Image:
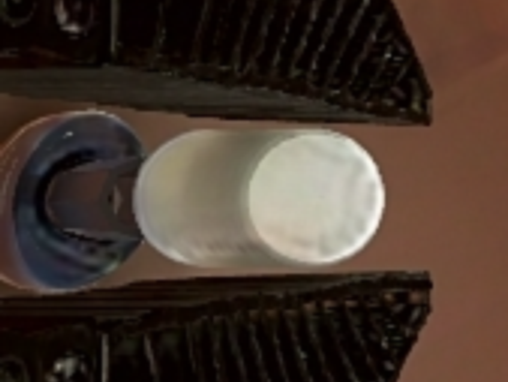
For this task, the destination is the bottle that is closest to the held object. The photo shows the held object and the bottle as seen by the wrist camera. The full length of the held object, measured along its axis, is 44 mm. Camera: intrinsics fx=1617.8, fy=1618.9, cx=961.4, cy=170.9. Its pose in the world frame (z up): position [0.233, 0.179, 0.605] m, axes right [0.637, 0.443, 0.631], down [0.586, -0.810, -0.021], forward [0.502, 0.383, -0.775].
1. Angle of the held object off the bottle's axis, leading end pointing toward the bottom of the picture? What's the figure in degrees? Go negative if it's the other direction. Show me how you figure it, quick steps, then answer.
Leading end at (207, 198)
30 mm back along its center line: (278, 198)
If it were straight, that would be at (279, 195)
The difference has a component of 2.5 px toward the bottom of the picture
At about 8.89 px/mm, that's 2.5 / 8.89 = 0.3 mm
Its rear end leans asin(0.3 / 30) = 1° that way, so its leading end points toward the top of the picture
So: -1

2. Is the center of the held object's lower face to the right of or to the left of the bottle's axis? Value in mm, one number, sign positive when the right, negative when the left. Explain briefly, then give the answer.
Leading end at (207, 198), bottle at (145, 198)
Gap along the axis ≈ 52.8 mm
Pushed straight on, it lands at (114, 201)
Its miss has a component of 30.9 px to the left
Scale that way ≈ 7.18 px/mm
Offset = 30.9 / 7.18 = 4.3 mm
So: -4.3

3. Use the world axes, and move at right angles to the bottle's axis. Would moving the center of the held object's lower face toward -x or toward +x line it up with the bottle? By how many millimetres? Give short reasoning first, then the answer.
Move to the right ≈ 4.3 mm, along [0.82, 0.57, 0.00]
Move toward the bottom of the picture ≈ -0.4 mm, along [0.57, -0.82, 0.00]
x: 4.3 × 0.82 + -0.4 × 0.57 = 3.3 mm
So: 3.3 mm +x

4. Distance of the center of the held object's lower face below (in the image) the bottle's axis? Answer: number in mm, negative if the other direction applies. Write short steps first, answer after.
Leading end at (207, 198), bottle at (145, 198)
Gap along the axis ≈ 52.8 mm
Pushed straight on, it lands at (114, 201)
Its miss has a component of 2.9 px toward the bottom of the picture
Scale that way ≈ 6.54 px/mm
Offset = 2.9 / 6.54 = 0.4 mm
So: 0.4

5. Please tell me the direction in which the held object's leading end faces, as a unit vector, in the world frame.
[0.00, 0.01, -1.00]

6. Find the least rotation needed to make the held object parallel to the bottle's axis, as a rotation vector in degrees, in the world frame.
[-1, 0, 0]

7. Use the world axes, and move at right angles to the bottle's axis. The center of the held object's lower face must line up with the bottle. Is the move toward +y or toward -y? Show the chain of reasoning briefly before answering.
Move to the right ≈ 4.3 mm, along [0.82, 0.57, 0.00]
Move toward the bottom of the picture ≈ -0.4 mm, along [0.57, -0.82, 0.00]
y: 4.3 × 0.57 + -0.4 × -0.82 = 2.8 mm
So: +y

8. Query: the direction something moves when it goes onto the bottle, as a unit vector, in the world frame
[0.00, 0.00, -1.00]
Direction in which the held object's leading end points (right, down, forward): [-0.63, 0.01, 0.78]
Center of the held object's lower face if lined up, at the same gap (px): (243, 194)
